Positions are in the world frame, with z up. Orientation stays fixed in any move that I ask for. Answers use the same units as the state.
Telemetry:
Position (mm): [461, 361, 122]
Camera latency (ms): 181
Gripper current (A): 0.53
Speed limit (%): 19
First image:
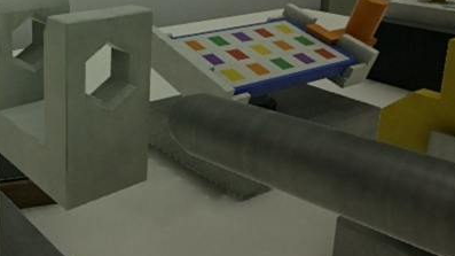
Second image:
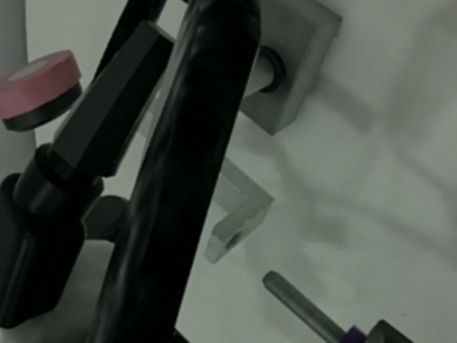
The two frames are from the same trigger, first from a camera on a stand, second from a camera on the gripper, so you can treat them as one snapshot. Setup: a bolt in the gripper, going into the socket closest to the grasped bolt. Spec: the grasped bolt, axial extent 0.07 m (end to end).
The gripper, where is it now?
[461, 361, 122]
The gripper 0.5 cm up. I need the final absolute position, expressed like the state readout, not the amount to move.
[461, 361, 127]
